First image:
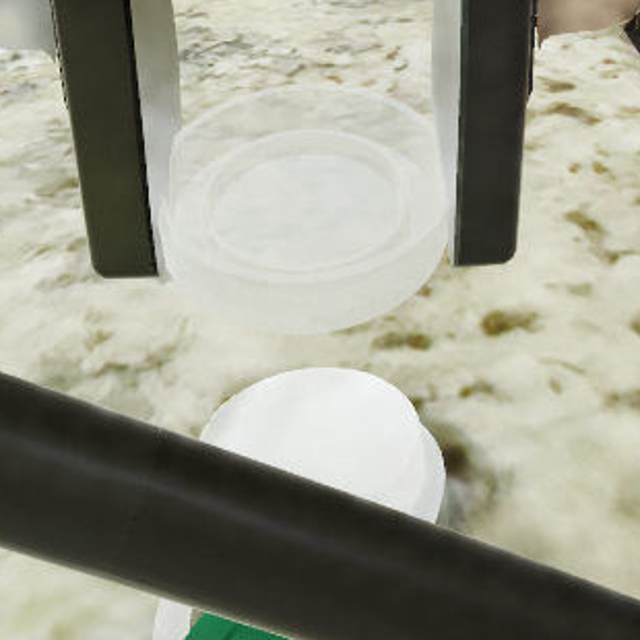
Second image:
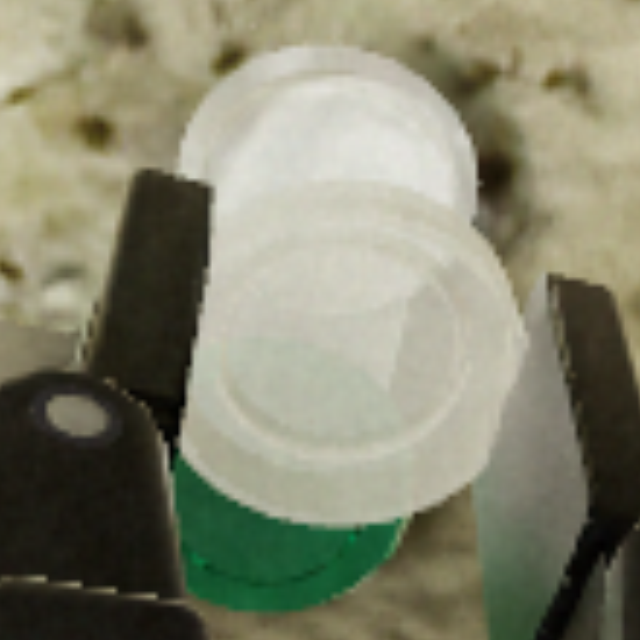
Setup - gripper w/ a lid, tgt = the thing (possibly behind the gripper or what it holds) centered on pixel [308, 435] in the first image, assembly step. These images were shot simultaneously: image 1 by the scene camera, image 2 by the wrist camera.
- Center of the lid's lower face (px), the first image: (307, 222)
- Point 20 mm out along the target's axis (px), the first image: (294, 297)
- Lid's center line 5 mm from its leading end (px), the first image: (306, 187)
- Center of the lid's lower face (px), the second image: (340, 333)
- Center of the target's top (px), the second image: (326, 203)
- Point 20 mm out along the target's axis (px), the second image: (323, 264)
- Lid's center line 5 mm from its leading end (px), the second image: (341, 363)
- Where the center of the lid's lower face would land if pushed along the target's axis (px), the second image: (343, 229)
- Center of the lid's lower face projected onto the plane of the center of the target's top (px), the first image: (328, 447)
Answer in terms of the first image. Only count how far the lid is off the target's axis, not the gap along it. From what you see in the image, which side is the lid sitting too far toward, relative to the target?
The right
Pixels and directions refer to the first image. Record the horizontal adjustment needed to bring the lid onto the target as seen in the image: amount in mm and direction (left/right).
2.2 mm left
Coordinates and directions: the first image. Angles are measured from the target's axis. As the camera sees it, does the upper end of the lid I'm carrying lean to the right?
Yes
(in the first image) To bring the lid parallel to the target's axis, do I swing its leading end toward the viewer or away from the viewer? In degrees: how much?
10° toward
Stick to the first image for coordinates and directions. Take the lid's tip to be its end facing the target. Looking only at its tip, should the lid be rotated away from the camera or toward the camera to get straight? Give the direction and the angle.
Toward the camera, 10°
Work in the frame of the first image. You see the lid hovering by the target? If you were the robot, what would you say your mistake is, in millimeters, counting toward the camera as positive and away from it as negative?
+2.4 mm
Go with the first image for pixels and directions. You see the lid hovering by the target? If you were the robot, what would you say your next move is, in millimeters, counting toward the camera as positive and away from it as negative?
-2.4 mm
